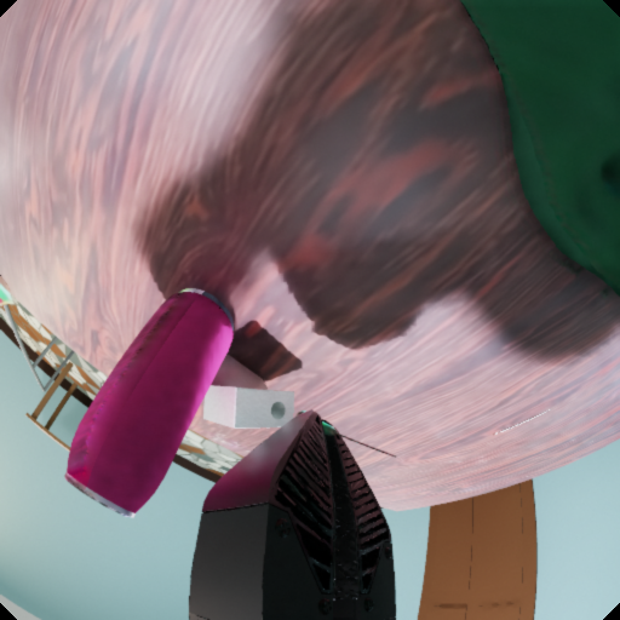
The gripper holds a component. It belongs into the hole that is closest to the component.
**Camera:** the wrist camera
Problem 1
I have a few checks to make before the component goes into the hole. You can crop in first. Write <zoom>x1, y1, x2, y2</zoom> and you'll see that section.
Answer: <zoom>240, 340, 380, 480</zoom>
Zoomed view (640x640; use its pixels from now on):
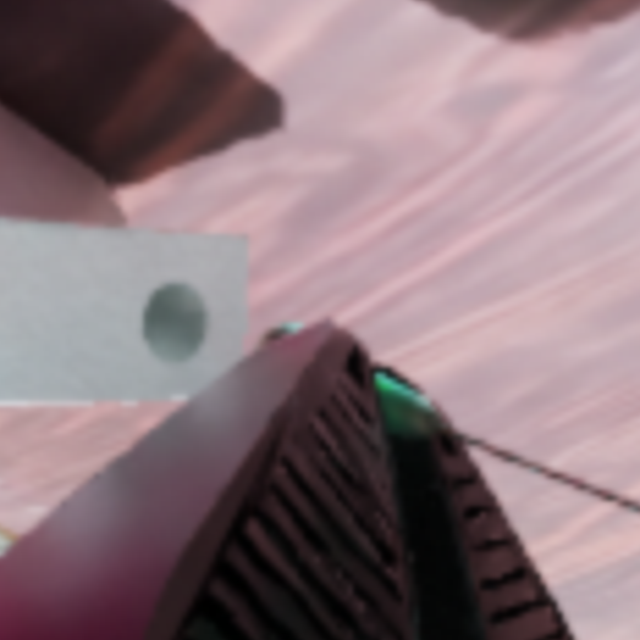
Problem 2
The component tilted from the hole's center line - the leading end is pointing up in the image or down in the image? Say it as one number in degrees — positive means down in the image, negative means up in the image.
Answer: -11
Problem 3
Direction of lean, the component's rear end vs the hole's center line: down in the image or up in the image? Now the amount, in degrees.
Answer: 11° down
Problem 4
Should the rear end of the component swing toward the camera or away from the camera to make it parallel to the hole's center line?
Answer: Away
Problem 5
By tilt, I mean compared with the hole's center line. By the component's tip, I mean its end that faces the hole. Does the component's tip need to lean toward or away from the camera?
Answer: It needs to lean toward the camera.
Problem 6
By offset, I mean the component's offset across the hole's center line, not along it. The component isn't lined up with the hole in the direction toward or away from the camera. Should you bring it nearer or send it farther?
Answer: Farther
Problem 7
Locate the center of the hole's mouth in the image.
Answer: (175, 322)
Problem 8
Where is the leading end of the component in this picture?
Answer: (282, 357)
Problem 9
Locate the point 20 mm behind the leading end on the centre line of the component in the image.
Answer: (422, 420)
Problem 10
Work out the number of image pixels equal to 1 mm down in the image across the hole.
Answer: 9.3
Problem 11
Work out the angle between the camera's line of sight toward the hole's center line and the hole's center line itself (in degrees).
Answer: 38
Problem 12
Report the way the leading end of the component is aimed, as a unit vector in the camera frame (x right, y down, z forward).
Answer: [-0.58, 0.03, 0.81]
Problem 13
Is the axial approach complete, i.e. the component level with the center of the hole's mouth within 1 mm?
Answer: No
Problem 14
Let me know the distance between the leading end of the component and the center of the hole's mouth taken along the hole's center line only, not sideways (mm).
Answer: 23
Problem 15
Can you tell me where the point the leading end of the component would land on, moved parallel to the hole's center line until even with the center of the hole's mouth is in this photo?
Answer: (136, 337)
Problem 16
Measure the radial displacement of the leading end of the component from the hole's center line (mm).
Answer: 5
